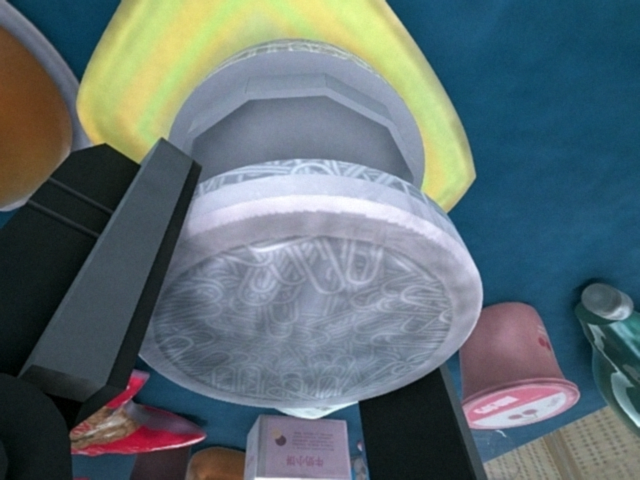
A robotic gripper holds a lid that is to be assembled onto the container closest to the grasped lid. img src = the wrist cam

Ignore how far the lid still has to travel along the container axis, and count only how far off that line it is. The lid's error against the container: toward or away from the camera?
Away
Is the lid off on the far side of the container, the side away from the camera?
Yes
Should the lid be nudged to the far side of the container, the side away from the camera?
No
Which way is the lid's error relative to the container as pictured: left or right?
Right
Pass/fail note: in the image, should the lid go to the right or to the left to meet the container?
To the left
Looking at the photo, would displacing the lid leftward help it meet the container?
Yes
